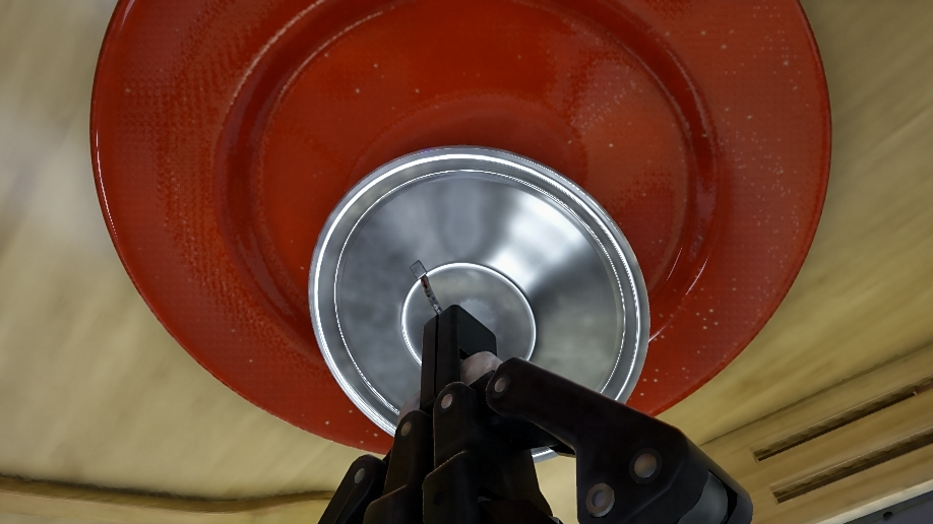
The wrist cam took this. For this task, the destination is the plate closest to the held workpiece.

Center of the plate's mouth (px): (480, 255)
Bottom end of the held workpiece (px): (473, 318)
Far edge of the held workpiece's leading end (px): (468, 443)
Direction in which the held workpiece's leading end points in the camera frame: [0.17, -0.36, 0.92]
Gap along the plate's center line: 20.8 mm
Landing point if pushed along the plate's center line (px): (473, 283)
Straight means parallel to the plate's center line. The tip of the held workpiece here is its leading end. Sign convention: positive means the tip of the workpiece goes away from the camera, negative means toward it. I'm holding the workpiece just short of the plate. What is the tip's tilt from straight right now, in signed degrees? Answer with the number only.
16.4
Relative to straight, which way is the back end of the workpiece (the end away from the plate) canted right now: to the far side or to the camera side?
Camera side
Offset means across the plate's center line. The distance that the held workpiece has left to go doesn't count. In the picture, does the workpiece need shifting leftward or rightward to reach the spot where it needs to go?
It needs shifting rightward.
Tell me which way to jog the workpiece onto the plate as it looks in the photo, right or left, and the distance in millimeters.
Right, 3.0 millimeters
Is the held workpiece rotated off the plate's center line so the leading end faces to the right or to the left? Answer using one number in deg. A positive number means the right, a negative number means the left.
+13.8
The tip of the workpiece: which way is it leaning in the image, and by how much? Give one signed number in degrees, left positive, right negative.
-13.8°
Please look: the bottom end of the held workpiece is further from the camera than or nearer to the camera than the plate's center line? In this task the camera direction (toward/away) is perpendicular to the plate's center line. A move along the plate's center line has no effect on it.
Further
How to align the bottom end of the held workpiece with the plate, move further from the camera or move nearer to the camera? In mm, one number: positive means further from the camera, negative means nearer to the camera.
-12.8
